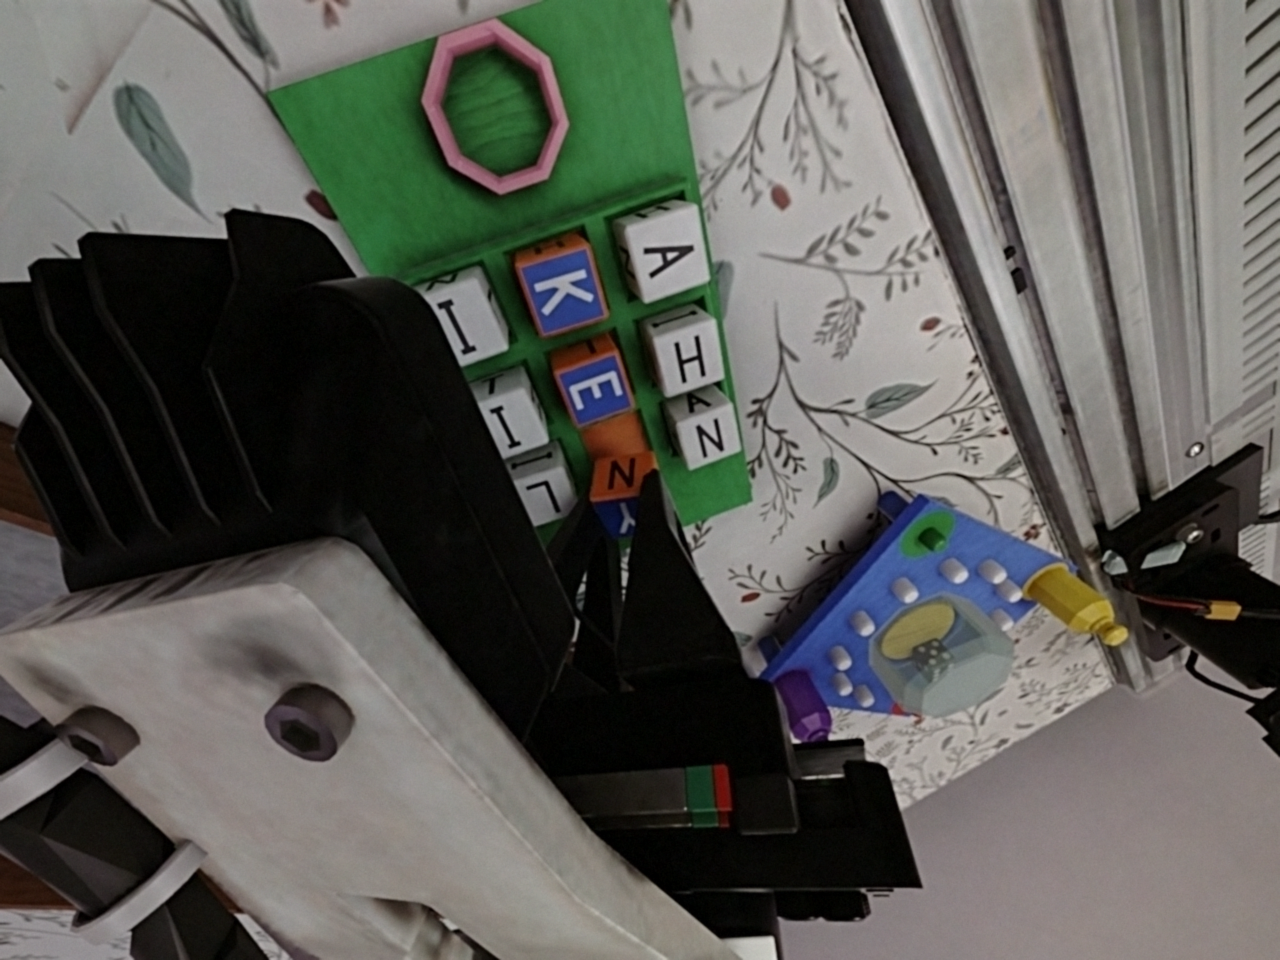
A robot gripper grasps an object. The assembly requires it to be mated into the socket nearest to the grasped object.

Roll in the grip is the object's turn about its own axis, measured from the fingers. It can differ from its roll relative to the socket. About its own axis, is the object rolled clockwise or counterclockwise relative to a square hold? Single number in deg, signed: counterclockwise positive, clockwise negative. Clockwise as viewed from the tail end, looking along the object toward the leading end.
-8
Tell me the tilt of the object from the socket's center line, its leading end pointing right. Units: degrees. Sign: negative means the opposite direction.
18
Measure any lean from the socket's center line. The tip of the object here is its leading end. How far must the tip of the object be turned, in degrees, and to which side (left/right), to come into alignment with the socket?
18 degrees, left
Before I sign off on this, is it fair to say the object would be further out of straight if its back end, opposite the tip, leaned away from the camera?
Yes
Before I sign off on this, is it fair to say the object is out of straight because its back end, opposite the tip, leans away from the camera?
Yes
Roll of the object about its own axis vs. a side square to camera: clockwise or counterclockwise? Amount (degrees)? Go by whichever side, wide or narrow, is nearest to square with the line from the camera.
Counterclockwise, 17 deg
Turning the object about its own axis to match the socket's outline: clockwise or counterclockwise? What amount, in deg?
Counterclockwise, 2 deg
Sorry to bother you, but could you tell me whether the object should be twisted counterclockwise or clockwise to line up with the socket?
Counterclockwise
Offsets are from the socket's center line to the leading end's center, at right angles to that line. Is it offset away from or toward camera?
Away
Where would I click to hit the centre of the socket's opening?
(618, 448)
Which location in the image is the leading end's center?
(631, 475)
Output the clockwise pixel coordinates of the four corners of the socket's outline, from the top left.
(576, 432), (640, 408), (656, 462), (597, 484)
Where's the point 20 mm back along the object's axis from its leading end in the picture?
(627, 517)
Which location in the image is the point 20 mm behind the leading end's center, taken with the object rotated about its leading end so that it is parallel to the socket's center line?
(644, 508)
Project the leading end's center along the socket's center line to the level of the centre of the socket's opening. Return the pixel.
(623, 457)
